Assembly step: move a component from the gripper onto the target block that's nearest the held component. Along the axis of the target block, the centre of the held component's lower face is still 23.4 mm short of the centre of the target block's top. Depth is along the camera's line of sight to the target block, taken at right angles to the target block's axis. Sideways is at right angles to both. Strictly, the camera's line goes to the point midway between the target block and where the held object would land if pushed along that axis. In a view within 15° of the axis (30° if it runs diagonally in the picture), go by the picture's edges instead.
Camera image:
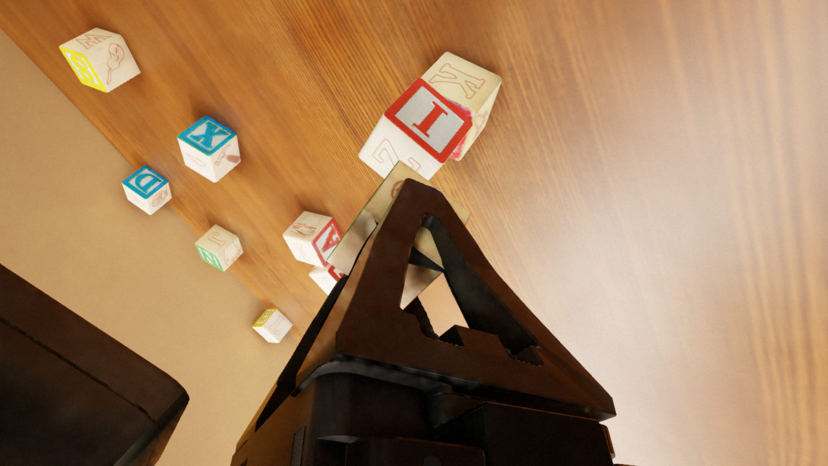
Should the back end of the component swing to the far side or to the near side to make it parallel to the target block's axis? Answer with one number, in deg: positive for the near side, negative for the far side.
-14
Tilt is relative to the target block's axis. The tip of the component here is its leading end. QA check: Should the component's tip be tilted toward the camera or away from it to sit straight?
The tip should be tilted 14° toward the camera.
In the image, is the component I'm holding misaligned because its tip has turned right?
No
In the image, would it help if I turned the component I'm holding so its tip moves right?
Yes
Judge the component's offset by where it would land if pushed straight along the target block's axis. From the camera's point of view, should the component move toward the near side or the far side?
Toward the far side.
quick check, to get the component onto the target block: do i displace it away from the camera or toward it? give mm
away from the camera, 13 mm
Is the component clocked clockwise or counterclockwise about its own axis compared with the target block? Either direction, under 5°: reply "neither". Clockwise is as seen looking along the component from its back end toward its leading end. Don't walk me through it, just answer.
neither
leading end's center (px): [414, 210]
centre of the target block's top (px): [397, 160]
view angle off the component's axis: 40°
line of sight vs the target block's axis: 50°
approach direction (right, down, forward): [0.48, -0.67, 0.56]
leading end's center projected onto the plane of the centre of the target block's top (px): [444, 171]
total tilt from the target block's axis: 14°
